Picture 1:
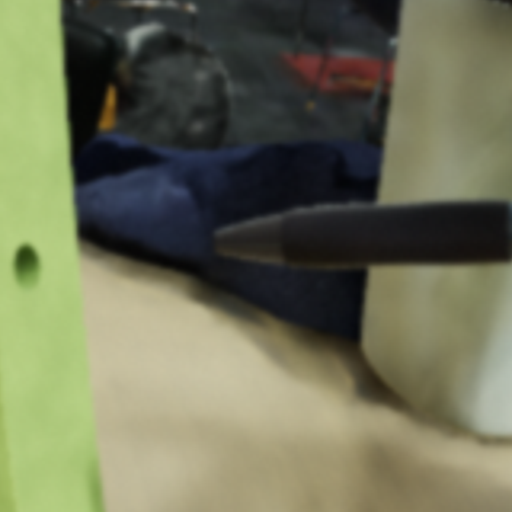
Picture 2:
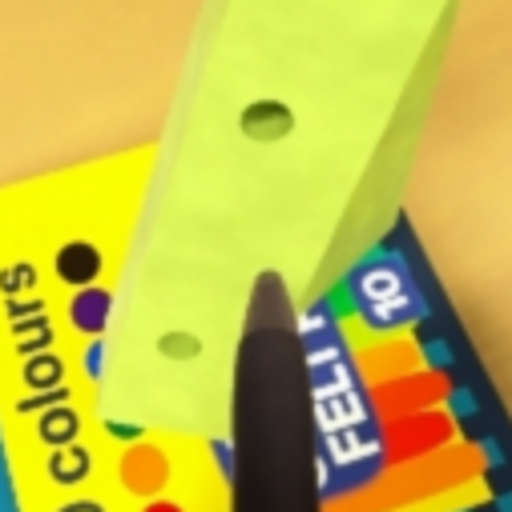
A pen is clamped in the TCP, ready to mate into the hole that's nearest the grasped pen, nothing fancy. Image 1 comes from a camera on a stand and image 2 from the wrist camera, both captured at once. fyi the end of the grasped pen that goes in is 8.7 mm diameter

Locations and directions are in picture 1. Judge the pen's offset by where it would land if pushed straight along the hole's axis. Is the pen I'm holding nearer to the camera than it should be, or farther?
It's nearer than it should be.
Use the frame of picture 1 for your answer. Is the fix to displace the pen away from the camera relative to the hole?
Yes
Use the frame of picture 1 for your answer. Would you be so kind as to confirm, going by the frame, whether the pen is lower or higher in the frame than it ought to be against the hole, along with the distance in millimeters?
Higher, 3 mm
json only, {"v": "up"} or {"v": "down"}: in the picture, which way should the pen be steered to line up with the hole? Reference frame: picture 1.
{"v": "down"}
